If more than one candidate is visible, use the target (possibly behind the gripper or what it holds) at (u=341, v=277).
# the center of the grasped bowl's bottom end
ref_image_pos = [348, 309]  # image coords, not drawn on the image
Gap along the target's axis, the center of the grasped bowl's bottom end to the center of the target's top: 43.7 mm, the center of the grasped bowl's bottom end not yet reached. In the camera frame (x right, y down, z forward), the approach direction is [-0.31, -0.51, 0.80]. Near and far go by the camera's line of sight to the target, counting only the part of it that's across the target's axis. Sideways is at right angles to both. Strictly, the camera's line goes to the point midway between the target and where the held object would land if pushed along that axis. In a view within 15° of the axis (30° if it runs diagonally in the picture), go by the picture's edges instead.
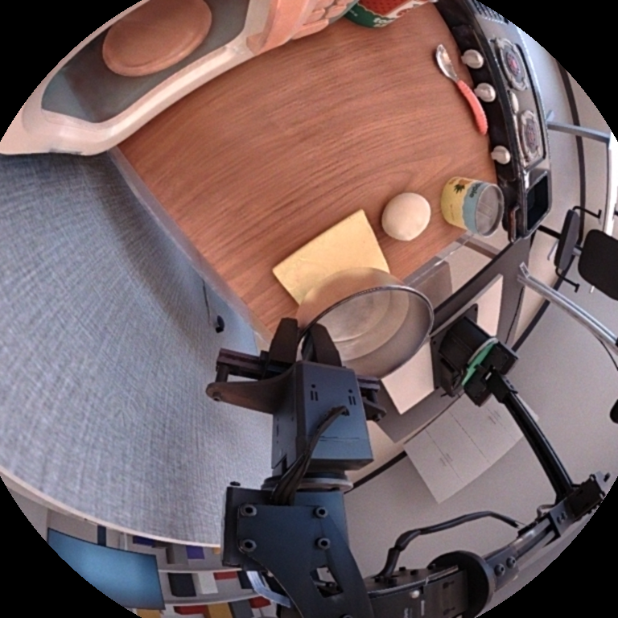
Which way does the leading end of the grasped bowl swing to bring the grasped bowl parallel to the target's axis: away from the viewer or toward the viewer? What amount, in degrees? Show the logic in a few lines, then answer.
Leading end at [348, 309]
30 mm back along its center line: [359, 332]
If it were straight, that would be at [363, 327]
The difference has a component of 1.2 px away from the viewer
At about 0.82 px/mm, that's 1.2 / 0.82 = 1.5 mm
Its rear end leans asin(1.5 / 30) = 3° that way, so its leading end points toward the viewer
Answer: away, 3°
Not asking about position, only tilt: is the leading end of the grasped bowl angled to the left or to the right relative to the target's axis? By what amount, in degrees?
right, 10°
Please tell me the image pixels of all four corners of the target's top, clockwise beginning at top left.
[271, 272], [364, 209], [394, 283], [321, 335]
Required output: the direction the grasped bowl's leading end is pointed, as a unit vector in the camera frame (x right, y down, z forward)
[-0.21, -0.64, 0.74]
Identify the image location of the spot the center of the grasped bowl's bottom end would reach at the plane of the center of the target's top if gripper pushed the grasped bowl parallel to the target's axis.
[329, 287]
